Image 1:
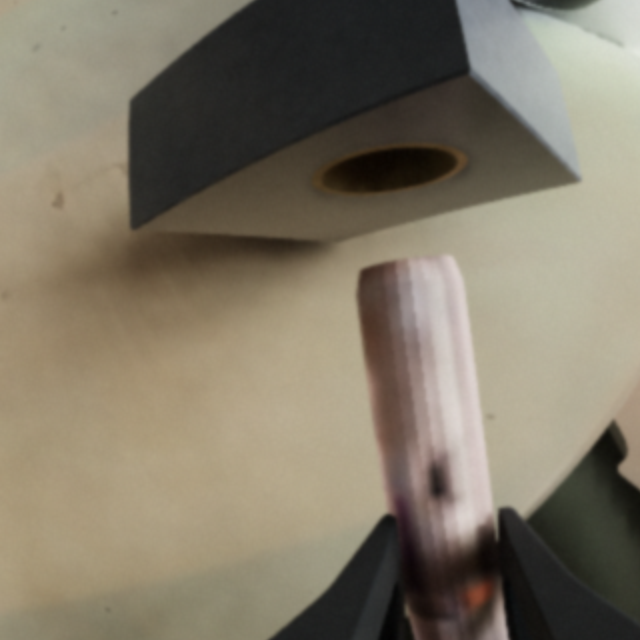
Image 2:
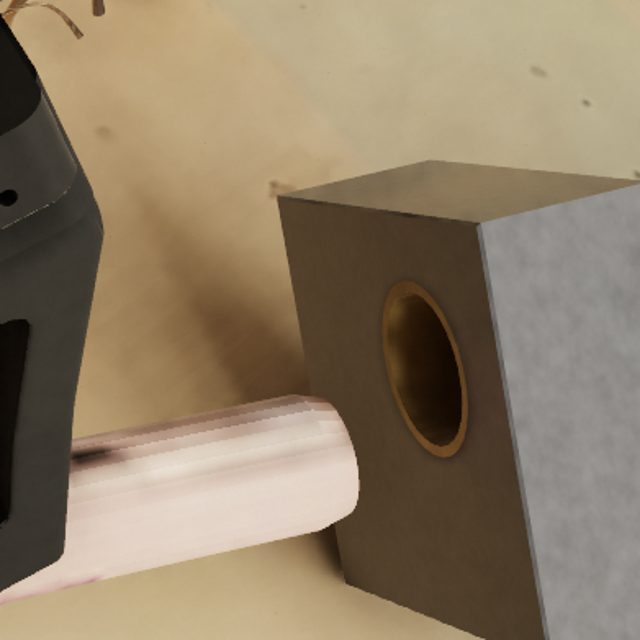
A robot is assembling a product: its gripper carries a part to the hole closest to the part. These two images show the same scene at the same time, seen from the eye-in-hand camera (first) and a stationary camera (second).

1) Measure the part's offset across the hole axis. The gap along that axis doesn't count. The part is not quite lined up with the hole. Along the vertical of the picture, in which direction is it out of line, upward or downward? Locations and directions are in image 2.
Downward
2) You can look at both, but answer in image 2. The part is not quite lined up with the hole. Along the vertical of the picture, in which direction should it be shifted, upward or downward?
Upward
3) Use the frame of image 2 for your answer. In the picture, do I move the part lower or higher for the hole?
Move it higher in the picture.
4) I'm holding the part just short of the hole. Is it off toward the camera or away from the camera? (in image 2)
It's off away from the camera.
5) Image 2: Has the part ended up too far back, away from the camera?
Yes
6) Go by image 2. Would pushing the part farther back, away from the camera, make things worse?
Yes
